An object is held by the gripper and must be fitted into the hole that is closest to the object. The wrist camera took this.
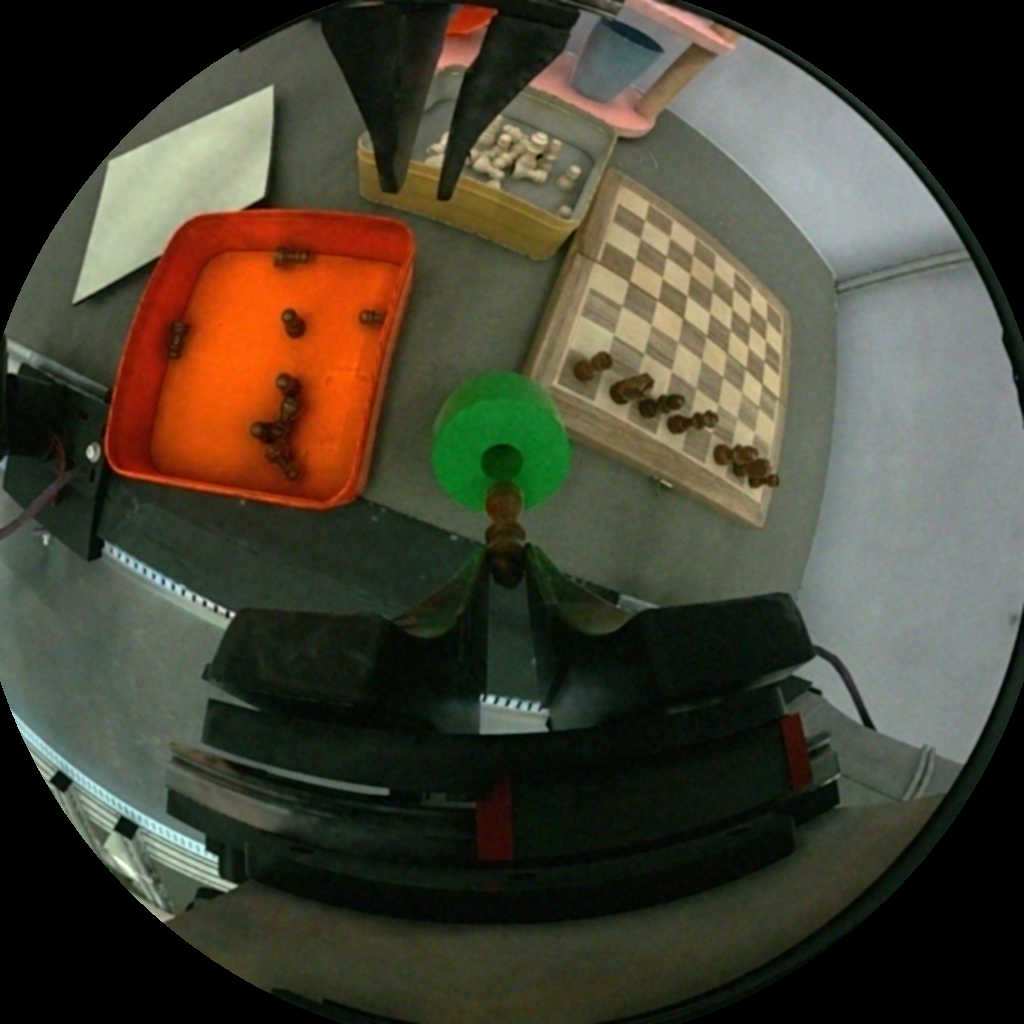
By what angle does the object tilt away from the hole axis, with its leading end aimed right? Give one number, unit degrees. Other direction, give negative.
+1

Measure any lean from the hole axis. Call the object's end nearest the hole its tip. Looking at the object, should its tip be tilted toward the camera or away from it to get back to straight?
toward

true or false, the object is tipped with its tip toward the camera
false

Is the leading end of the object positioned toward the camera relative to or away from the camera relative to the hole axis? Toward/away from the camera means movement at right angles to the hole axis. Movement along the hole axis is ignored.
Away

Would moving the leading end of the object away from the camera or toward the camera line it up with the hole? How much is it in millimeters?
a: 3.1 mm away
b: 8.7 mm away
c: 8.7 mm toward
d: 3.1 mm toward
c

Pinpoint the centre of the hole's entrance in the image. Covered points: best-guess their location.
(501, 462)

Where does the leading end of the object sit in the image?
(503, 495)

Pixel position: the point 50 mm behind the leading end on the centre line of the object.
(507, 571)

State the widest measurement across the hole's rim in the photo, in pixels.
43 px

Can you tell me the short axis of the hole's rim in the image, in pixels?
36 px

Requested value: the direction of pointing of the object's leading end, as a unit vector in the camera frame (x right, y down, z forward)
[-0.04, -0.60, 0.80]

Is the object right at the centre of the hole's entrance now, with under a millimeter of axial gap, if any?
No

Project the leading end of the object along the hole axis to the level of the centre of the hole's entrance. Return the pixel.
(502, 476)
